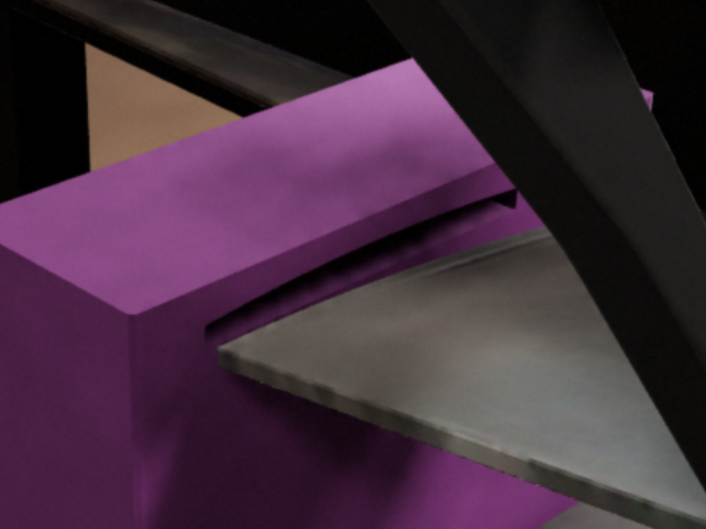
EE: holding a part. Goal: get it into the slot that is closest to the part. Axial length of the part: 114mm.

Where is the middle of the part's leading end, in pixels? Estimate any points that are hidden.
(403, 285)

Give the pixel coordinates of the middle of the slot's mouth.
(372, 258)

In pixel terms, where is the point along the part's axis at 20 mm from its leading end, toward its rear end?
(503, 311)

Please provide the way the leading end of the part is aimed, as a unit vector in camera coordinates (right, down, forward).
[-0.55, -0.15, 0.82]

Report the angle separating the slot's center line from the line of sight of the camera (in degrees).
52.9

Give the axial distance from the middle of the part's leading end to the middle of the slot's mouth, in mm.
7.0

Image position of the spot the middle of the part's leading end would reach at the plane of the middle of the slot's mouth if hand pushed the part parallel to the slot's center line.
(366, 267)

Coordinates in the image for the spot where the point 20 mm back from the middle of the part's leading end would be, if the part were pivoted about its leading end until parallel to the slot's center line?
(520, 339)

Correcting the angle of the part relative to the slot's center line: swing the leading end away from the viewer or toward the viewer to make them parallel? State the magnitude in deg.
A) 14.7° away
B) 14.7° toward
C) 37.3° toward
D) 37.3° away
B

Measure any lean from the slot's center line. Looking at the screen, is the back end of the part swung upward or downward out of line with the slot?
upward

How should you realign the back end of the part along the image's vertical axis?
Tilt it down

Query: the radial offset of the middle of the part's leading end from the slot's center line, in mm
1.7

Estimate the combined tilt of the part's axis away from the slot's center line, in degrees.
16.1
